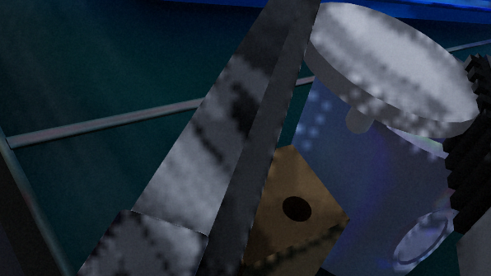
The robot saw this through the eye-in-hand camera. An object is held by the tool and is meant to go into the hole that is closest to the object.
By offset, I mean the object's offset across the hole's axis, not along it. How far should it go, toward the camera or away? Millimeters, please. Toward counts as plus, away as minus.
-3 mm
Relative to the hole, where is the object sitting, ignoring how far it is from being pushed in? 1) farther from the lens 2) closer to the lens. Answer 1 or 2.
2
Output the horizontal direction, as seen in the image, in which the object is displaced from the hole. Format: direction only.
right
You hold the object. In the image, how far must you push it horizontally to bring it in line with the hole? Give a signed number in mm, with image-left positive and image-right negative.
+2 mm
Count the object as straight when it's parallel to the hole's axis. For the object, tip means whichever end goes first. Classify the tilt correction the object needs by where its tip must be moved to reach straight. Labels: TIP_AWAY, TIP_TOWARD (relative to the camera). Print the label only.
TIP_AWAY
